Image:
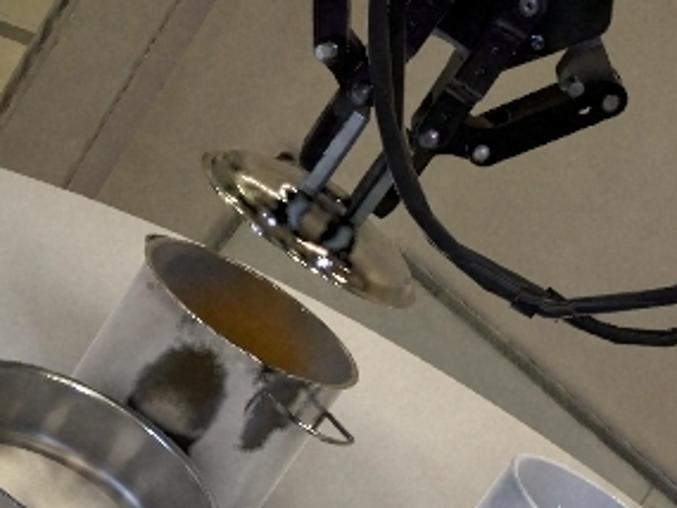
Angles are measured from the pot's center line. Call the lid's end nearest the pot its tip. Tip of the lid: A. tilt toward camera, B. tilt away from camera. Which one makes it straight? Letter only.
A
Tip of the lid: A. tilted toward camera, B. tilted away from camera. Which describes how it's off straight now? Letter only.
B
